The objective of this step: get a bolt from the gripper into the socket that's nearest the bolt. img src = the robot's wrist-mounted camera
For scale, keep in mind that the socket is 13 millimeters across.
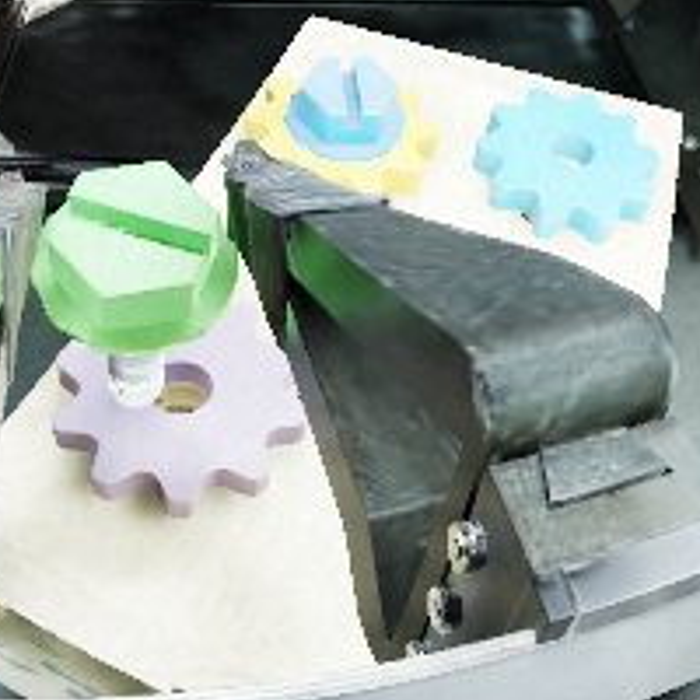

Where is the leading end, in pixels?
[136, 384]
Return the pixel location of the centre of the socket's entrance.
[180, 386]
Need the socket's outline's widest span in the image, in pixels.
65 px
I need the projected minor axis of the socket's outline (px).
52 px
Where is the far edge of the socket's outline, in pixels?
[179, 360]
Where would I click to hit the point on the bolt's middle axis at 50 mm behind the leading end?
[135, 260]
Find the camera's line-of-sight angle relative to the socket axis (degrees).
32°
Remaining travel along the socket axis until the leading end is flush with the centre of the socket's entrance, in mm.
1.4 mm
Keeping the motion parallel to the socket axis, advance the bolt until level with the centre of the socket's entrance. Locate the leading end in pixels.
[136, 388]
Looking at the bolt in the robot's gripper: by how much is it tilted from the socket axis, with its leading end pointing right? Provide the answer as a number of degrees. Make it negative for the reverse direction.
-1
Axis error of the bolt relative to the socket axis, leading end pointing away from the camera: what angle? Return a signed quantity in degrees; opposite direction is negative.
+8
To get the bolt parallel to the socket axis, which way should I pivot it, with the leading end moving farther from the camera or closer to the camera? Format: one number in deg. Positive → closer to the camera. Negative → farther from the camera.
+8
